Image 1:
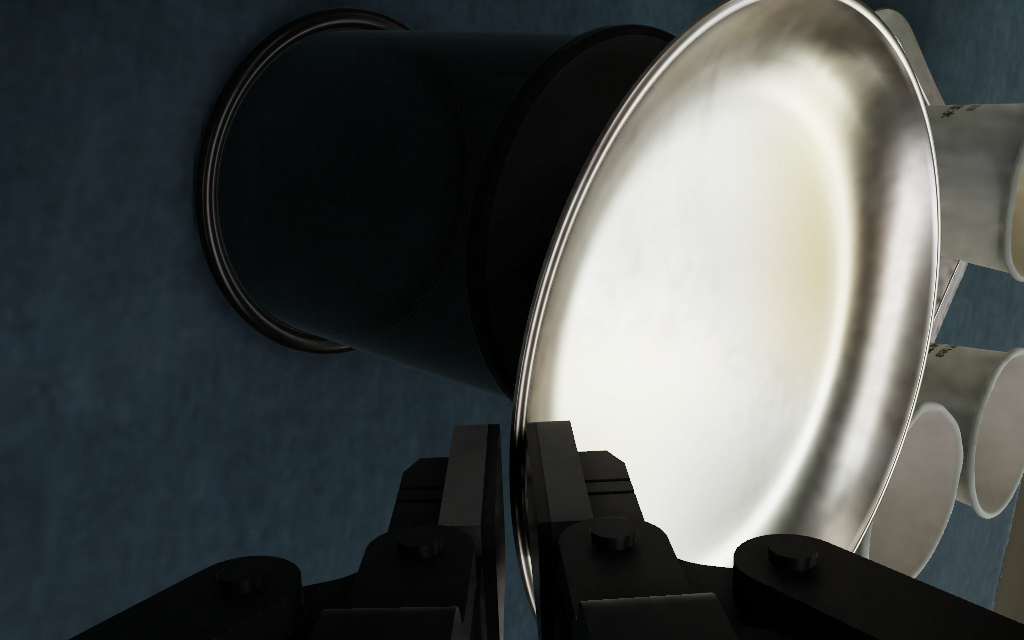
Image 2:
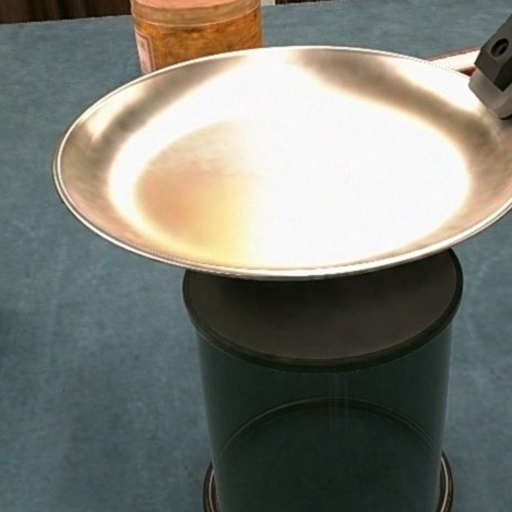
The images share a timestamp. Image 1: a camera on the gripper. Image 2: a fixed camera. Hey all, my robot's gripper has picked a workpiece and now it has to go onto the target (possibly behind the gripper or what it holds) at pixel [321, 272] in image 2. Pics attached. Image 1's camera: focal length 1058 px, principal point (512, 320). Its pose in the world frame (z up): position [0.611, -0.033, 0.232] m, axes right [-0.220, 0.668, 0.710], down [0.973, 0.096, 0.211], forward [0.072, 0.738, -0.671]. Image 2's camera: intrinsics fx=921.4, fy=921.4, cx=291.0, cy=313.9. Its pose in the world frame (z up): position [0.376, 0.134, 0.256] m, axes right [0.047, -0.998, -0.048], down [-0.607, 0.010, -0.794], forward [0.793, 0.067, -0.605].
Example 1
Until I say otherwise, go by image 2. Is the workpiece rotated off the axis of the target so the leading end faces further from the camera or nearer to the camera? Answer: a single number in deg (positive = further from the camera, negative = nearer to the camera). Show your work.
If it were straight, the workpiece would be seen about 61° from end-on
It's seen about 61° from end-on
Its rear end leans 61 - 61 = 0°
So: 0
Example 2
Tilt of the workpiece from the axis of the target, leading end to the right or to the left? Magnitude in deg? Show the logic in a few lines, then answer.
Leading end at (295, 177)
10 mm back along its center line: (294, 147)
If it were straight, that would be at (293, 147)
The difference has a component of 0.4 px to the right
At about 3.37 px/mm, that's 0.4 / 3.37 = 0.1 mm
Its rear end leans asin(0.1 / 10) = 1° that way, so its leading end points to the left
So: Left, 1°
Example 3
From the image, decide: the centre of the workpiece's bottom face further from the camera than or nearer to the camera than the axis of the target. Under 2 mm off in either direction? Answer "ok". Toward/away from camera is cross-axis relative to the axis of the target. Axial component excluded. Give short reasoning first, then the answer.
Image 2: leading end at (295, 177), target at (321, 272)
Image 1: leading end at (716, 348), target at (626, 235)
Let g be the gap along the axis, d the offset away from image 2's camera, and s the offset to the right in image 2
s ≈ -6.7 mm
In image 2 it looks 29.1 mm out along the axis: 0.82 g + 0.57 d + 0.01 s = 29.1
In image 1 it looks 18.6 mm across the axis (down is positive): 1.0 d + 0.02 s = 18.6
Solving: g = 22.5 mm, d = 18.7 mm
So: Further
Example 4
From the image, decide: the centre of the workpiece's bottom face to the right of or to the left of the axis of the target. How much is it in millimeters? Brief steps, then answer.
Leading end at (295, 177), target at (321, 272)
Gap along the axis ≈ 22.5 mm
Pushed straight on, it lands at (298, 239)
Its miss has a component of 21.6 px to the left
Scale that way ≈ 3.22 px/mm
Offset = 21.6 / 3.22 = 6.7 mm
So: Left, 6.7 mm
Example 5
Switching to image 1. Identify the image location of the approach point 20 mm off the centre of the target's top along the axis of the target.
(706, 251)
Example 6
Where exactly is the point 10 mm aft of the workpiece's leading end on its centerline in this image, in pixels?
(759, 360)
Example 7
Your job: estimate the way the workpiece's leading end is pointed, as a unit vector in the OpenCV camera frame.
[-0.70, -0.21, 0.68]
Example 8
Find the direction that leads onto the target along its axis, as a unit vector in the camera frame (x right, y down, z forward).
[-0.71, -0.21, 0.67]
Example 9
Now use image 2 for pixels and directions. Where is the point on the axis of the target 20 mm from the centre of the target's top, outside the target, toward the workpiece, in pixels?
(319, 215)
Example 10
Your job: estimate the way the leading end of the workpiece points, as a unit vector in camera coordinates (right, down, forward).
[0.04, 0.79, 0.61]
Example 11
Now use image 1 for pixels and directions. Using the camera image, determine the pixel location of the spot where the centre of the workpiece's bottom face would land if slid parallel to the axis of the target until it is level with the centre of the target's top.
(628, 324)
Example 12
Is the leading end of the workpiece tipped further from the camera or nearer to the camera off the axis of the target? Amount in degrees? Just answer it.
Further, 1°
